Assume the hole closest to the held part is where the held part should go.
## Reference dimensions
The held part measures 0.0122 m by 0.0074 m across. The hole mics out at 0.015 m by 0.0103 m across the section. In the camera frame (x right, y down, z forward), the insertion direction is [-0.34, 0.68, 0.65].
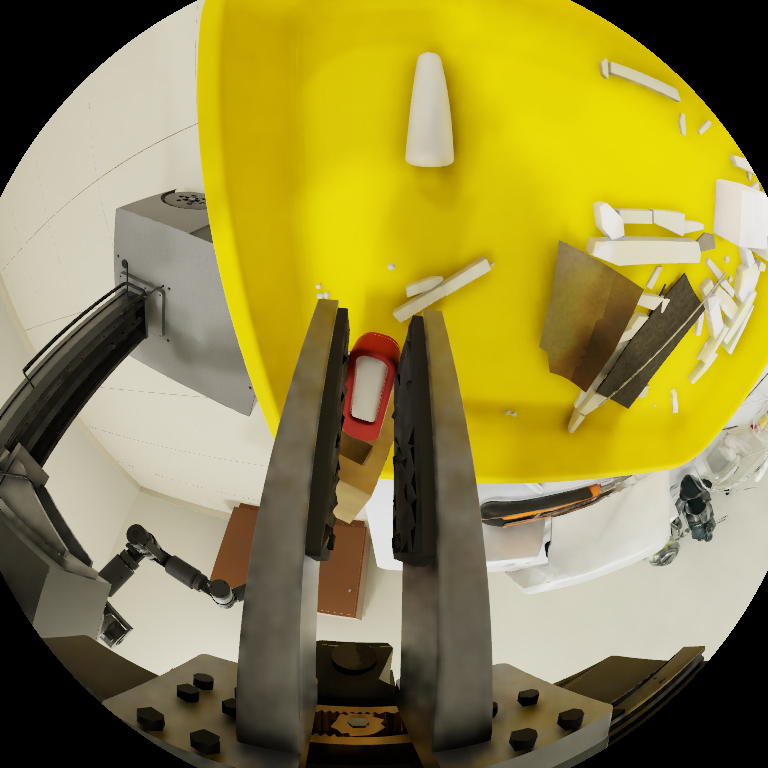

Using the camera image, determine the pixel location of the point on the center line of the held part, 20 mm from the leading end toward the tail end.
(368, 392)

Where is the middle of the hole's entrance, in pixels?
(351, 447)

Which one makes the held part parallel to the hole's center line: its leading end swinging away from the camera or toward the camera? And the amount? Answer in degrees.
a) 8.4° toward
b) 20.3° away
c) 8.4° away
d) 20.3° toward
a

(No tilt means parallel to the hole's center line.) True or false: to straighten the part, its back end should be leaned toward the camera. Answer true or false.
false

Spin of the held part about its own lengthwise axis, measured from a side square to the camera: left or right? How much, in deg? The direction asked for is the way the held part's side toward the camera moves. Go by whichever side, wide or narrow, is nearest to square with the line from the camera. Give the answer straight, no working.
left, 7.6°

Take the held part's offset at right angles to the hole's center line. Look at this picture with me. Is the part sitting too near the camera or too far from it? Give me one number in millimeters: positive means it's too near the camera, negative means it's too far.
+1.9 mm

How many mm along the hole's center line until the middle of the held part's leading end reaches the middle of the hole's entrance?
13.6 mm

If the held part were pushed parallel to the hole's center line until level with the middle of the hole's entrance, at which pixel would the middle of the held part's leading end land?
(351, 452)

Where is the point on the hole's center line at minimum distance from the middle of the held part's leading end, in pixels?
(362, 426)

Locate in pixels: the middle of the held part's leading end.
(361, 430)

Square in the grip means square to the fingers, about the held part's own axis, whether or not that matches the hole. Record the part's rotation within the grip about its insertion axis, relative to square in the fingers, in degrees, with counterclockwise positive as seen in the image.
-13.6°

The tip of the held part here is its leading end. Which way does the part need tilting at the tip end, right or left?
Left

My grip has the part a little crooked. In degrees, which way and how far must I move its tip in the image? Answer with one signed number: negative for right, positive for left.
8.5°

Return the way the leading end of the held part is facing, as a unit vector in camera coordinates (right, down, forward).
[-0.16, 0.65, 0.74]

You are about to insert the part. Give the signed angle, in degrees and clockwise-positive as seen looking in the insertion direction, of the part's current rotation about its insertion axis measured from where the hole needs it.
-6.1°

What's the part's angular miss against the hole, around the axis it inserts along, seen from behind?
6.1 degrees counterclockwise
